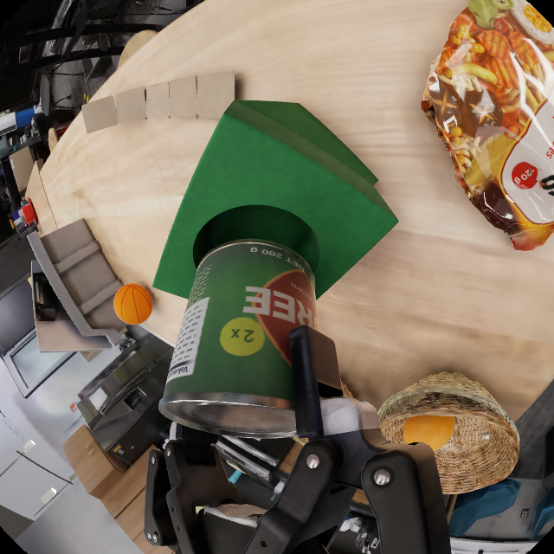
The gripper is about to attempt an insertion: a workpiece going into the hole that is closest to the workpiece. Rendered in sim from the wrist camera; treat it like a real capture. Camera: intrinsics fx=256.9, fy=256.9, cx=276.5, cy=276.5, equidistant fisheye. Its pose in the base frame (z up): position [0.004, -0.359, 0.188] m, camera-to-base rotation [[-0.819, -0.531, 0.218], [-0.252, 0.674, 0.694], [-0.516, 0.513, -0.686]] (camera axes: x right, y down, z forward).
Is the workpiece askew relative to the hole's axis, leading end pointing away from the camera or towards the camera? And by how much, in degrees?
Away, 0.9°
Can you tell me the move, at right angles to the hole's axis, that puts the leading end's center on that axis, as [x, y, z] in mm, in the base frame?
[1.3, -12.1, 0.9]
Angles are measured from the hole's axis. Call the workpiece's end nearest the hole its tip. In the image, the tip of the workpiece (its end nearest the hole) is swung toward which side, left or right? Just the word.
right
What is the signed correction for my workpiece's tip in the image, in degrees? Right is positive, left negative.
-4.2°
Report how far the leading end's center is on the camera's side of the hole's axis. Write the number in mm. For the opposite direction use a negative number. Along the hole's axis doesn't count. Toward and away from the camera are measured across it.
-12
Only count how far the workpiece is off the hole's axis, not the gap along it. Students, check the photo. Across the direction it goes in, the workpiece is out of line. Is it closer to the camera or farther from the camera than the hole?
Farther
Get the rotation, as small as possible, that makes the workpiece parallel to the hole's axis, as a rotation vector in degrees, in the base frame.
[0, -4, 0]
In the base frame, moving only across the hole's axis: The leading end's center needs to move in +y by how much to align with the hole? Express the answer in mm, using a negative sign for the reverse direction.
-12
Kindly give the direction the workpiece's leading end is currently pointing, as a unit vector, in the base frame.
[0.52, 0.00, -0.86]
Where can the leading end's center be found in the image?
[254, 286]
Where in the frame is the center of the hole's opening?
[256, 260]
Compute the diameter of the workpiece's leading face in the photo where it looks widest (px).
118 px
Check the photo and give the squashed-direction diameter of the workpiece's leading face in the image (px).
82 px
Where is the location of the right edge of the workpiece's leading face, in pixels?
[314, 289]
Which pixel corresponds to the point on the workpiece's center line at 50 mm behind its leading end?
[247, 369]
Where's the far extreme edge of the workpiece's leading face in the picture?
[255, 320]
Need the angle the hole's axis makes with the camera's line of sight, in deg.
42.9°
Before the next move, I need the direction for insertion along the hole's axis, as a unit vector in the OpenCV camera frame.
[-0.06, -0.73, 0.69]
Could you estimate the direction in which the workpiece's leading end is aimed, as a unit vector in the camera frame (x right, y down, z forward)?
[0.02, -0.71, 0.70]
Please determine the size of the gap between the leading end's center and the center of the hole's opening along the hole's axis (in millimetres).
8 mm
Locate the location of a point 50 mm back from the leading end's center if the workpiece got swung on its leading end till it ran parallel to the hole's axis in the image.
[255, 370]
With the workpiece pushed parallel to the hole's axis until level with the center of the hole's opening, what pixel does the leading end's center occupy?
[254, 275]
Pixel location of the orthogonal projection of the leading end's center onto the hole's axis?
[256, 270]
